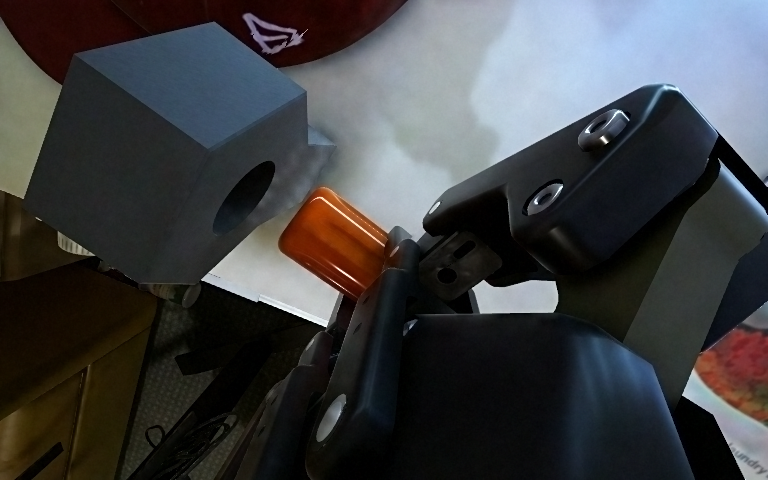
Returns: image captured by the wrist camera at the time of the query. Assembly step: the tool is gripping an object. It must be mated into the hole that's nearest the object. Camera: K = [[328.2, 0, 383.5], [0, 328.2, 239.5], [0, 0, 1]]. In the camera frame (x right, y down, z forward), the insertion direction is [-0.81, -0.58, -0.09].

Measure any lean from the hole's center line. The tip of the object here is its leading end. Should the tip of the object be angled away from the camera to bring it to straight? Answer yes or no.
yes
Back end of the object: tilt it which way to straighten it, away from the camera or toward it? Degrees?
Toward the camera, 7°
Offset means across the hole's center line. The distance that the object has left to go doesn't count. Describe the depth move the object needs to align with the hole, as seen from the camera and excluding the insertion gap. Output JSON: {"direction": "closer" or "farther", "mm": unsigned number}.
{"direction": "closer", "mm": 9.1}
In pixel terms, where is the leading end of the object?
(297,214)
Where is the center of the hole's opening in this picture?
(246,198)
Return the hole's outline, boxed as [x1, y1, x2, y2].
[212, 160, 275, 235]
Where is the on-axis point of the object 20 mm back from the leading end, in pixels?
(339,244)
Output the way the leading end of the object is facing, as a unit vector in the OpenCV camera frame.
[-0.78, -0.59, -0.21]
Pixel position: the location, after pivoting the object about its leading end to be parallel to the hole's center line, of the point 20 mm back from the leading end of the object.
(339,244)
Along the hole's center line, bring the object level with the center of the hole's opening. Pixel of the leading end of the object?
(262,189)
